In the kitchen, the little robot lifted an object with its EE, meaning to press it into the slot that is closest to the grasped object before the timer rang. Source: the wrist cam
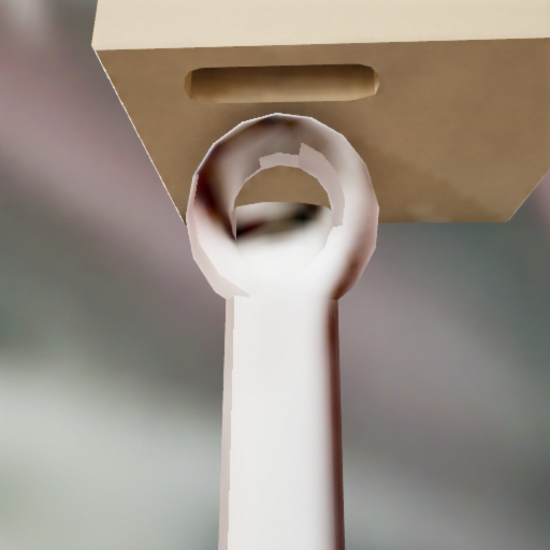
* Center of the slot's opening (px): [280, 84]
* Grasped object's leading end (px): [280, 115]
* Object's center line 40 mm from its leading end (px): [278, 399]
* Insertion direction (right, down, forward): [0.02, -0.95, 0.32]
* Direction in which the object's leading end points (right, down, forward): [0.01, -0.96, 0.28]
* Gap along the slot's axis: 3 mm
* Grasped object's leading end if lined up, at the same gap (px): [280, 100]
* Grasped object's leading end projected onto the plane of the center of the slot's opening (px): [280, 100]

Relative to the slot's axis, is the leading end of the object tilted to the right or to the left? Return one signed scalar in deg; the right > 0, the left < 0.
0

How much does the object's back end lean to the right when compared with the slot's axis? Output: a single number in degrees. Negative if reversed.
0

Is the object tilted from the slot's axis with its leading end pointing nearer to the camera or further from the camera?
Nearer

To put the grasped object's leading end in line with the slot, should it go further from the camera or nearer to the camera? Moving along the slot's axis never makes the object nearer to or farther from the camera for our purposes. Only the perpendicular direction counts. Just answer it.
Nearer
